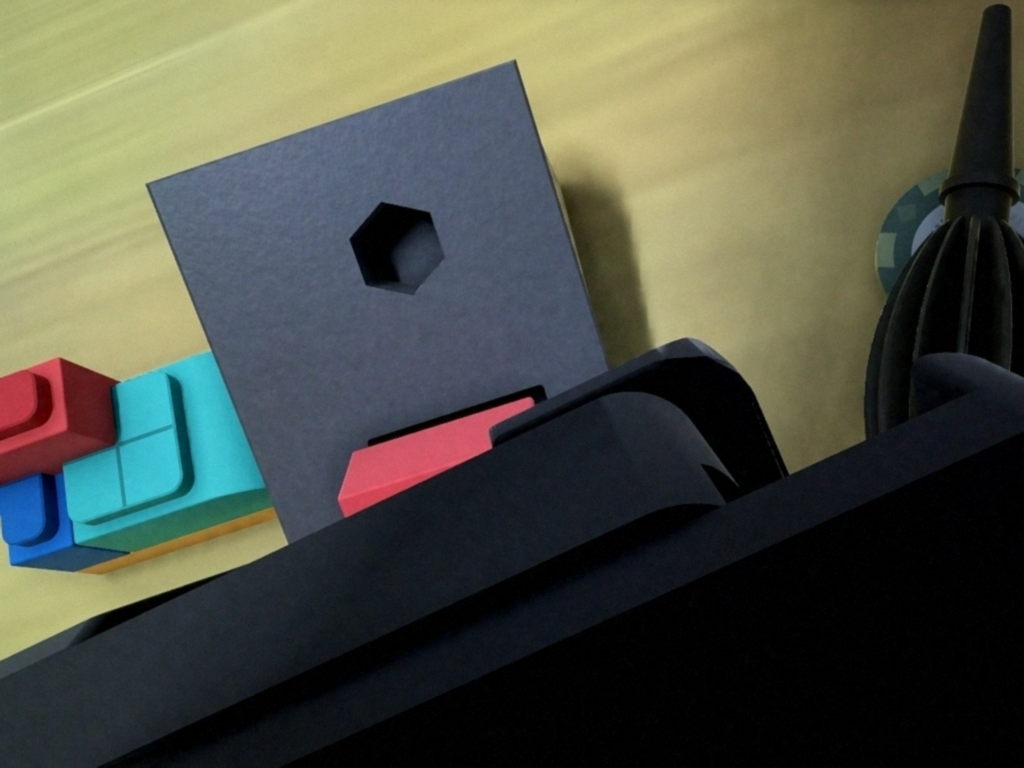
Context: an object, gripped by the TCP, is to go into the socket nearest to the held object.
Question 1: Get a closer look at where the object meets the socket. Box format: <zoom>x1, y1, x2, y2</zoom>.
<zoom>240, 250, 710, 720</zoom>
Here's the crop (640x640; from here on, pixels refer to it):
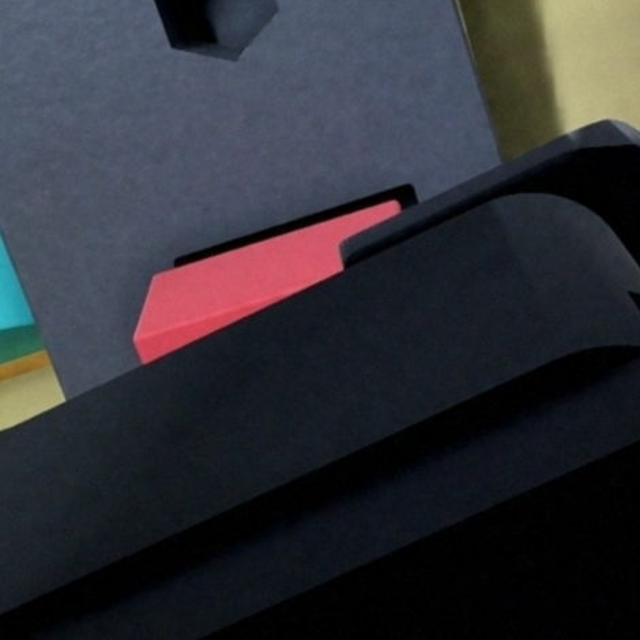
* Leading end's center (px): (294, 293)
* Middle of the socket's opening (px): (311, 279)
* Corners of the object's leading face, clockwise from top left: (151, 275), (397, 198), (434, 311), (194, 385)
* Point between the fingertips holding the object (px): (314, 367)
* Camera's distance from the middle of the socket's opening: 16.7 cm
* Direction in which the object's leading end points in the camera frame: [-0.05, -0.28, 0.96]
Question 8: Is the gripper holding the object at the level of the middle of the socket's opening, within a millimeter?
No
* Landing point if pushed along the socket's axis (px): (296, 276)
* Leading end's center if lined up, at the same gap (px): (310, 296)
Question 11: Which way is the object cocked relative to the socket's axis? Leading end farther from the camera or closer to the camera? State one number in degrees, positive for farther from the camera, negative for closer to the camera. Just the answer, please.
-4
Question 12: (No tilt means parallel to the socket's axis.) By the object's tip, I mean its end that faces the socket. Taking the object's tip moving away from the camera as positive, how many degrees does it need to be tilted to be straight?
4°
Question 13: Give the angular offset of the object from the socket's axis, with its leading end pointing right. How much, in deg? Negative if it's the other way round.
-2
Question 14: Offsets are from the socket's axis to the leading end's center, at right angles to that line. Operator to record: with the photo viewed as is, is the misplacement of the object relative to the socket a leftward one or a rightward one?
Leftward
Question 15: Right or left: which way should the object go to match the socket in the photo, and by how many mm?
Right, 2.1 mm
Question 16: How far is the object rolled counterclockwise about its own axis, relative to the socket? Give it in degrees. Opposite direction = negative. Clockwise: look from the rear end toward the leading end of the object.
0
